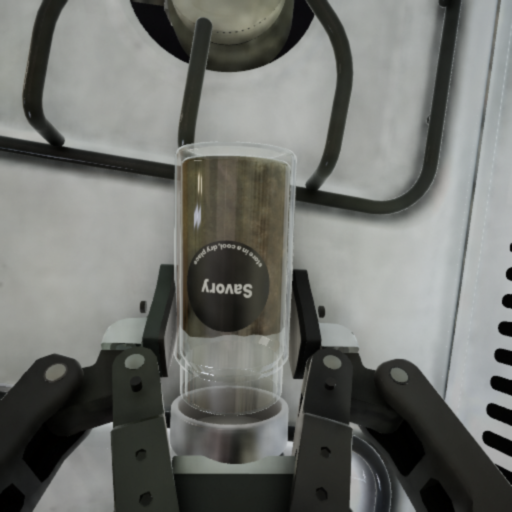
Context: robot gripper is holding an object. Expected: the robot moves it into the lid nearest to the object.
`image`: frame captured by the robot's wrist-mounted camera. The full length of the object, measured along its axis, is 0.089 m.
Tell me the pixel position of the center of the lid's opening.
(230, 402)
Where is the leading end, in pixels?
(231, 388)
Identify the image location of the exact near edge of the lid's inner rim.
(229, 424)
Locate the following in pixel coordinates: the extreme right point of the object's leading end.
(281, 388)
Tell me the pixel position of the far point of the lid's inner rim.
(231, 386)
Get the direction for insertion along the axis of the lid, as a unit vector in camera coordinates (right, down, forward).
[-0.03, 1.00, -0.04]
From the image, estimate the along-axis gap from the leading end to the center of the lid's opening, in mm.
5.5
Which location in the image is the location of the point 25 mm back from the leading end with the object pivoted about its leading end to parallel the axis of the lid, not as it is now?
(233, 323)
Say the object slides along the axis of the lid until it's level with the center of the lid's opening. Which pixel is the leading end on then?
(230, 403)
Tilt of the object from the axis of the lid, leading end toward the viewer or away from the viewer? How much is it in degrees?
9 deg away
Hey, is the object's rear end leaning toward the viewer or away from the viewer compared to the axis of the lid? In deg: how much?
9 deg toward
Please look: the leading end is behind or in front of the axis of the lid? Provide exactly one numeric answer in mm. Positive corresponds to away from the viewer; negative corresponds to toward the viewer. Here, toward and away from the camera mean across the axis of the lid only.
-0.1
